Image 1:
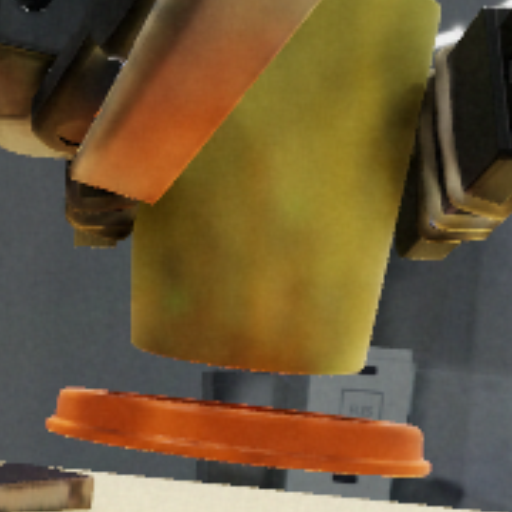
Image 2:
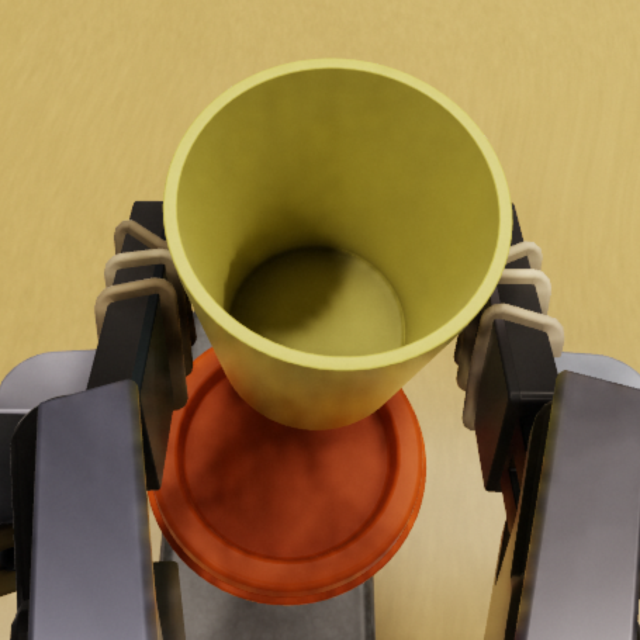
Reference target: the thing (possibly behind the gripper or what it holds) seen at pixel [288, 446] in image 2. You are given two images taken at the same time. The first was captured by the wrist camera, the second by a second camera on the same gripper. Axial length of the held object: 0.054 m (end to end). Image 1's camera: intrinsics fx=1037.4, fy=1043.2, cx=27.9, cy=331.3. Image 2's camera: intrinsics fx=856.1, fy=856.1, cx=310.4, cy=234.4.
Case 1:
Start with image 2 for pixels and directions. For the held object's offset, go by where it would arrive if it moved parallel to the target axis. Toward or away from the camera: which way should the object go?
Toward the camera
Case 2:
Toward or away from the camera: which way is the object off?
Away from the camera
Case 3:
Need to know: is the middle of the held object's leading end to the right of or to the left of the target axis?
right
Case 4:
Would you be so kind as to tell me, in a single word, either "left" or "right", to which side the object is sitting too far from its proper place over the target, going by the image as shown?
right
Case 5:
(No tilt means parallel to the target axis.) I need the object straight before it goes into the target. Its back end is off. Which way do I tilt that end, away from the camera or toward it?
Away from the camera.
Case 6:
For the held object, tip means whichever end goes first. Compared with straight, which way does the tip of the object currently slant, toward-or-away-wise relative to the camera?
Away from the camera
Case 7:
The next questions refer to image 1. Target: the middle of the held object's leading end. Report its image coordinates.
[244, 356]
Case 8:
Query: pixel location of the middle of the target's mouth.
[235, 407]
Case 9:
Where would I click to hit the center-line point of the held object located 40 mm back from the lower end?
[273, 99]
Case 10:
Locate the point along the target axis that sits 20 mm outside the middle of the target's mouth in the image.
[248, 264]
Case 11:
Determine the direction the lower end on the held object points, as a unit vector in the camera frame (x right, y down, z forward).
[-0.09, 0.99, 0.10]
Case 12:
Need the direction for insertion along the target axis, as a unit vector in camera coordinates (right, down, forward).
[-0.10, 0.99, -0.03]
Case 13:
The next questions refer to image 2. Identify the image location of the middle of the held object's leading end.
[314, 333]
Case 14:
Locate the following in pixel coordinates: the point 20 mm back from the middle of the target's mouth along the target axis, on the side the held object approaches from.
[293, 404]
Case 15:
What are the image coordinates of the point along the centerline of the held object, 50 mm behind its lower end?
[336, 213]
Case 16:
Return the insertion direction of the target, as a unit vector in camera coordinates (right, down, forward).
[-0.06, 0.54, 0.84]
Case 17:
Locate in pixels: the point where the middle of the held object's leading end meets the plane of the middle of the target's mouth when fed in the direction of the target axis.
[312, 351]
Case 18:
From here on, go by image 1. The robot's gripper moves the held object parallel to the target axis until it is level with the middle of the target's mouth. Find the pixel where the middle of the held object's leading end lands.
[239, 405]
